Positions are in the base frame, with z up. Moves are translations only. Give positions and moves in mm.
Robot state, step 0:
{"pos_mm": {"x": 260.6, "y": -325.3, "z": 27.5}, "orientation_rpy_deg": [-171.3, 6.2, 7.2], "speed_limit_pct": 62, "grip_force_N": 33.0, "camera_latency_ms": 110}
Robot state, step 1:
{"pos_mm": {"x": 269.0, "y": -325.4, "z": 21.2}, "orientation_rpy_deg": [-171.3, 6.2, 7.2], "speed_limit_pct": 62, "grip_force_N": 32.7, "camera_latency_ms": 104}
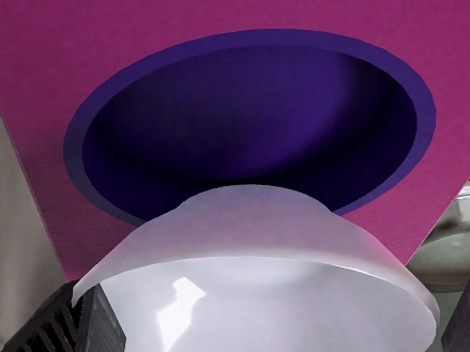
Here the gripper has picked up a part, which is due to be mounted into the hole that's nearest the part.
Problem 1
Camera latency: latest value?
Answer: 104 ms

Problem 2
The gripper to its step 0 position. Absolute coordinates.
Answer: {"x": 260.6, "y": -325.3, "z": 27.5}

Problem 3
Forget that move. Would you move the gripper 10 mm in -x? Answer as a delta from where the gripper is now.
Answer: {"x": -10.0, "y": 0.0, "z": 0.0}

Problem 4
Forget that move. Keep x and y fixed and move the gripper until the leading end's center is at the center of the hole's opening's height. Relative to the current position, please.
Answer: {"x": 0.0, "y": 0.0, "z": -6.0}
